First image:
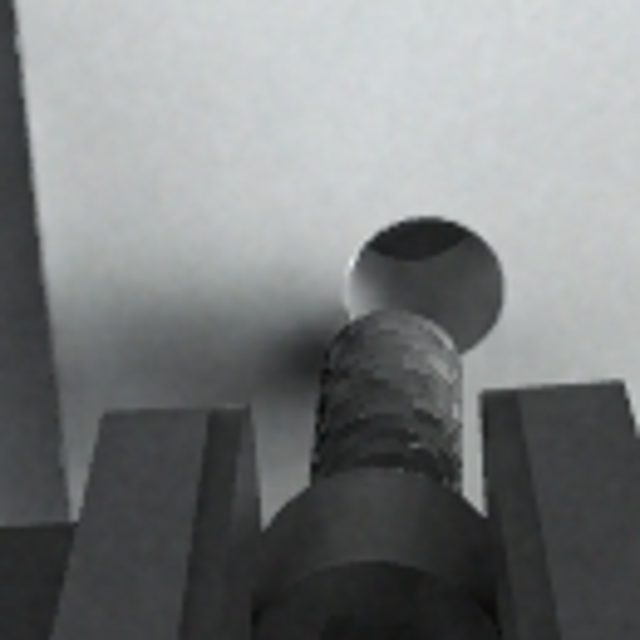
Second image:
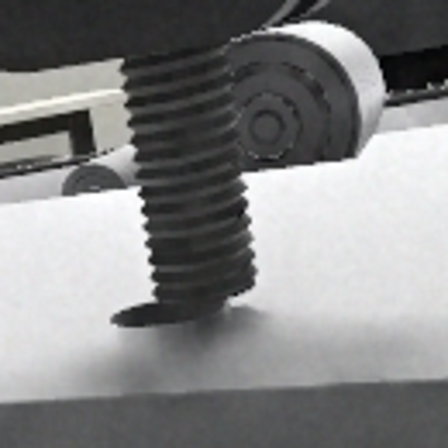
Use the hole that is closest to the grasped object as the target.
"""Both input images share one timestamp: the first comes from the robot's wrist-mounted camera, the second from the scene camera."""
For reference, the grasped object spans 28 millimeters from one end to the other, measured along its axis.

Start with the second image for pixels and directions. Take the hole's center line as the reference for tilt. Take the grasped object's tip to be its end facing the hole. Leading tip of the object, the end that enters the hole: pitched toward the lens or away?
Away
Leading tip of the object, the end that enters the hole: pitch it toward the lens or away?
Toward the lens
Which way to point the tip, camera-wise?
Toward the camera.
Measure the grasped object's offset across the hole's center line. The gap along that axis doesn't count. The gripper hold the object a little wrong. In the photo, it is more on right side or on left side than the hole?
Right side
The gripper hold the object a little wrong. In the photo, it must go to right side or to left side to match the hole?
Left side
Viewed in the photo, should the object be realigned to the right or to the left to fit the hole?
Left
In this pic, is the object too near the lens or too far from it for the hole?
Too near
